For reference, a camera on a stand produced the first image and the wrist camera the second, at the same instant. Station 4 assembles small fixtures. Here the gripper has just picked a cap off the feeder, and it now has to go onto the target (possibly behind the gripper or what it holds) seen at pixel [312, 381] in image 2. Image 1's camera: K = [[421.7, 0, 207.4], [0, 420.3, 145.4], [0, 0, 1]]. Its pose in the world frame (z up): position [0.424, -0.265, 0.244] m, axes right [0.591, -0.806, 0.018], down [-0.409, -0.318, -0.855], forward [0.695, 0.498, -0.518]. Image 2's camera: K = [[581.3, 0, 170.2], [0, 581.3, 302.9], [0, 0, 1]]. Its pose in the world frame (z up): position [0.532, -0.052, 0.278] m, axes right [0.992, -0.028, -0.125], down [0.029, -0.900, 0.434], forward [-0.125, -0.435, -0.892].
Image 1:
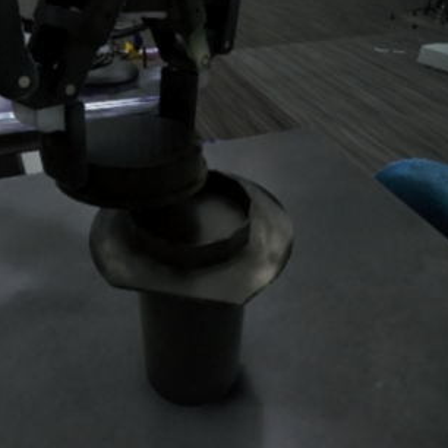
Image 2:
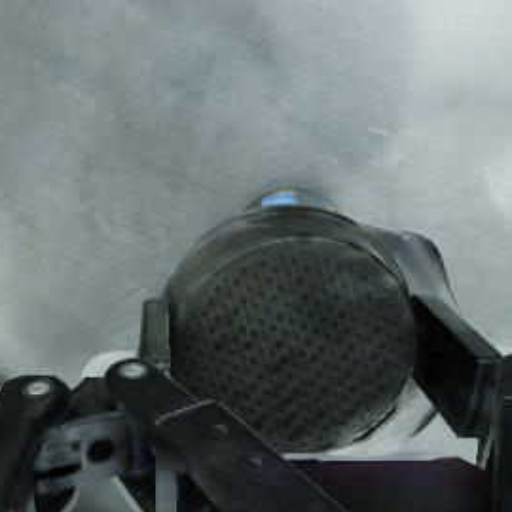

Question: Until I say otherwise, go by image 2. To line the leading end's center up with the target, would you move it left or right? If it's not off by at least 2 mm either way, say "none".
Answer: Right
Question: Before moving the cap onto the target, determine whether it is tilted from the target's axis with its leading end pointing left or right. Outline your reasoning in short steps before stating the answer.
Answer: Leading end at [280, 326]
10 mm back along its center line: [287, 342]
If it were straight, that would be at [282, 343]
The difference has a component of 5.3 px right
At about 3.62 px/mm, that's 5.3 / 3.62 = 1.5 mm
Its tail end leans asin(1.5 / 10) = 9° that way, so its leading end points left
So: Left
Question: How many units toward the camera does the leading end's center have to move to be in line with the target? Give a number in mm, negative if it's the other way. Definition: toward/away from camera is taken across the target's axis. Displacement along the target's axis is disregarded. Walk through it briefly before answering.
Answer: Image 2: leading end at [280, 326], target at [312, 381]
Image 1: leading end at [132, 171], target at [191, 201]
Let g be the gap along the axis, d the offset away from image 2's camera, and s the offset to the right in image 2
s ≈ -7.4 mm
In image 2 it looks -17.0 mm out along the axis: 0.55 g + 0.83 d + 0.03 s = -17.0
In image 1 it looks 15.2 mm out along the axis: 0.78 g - 0.29 d + 0.55 s = 15.2
Solving: g = 13.8 mm, d = -29.4 mm
So: -29.4
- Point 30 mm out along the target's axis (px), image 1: [191, 150]
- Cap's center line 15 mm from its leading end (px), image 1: [132, 143]
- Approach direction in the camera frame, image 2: [0.12, -0.43, 0.89]
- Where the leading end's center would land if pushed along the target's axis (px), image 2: [278, 306]
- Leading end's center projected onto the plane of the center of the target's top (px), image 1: [134, 193]
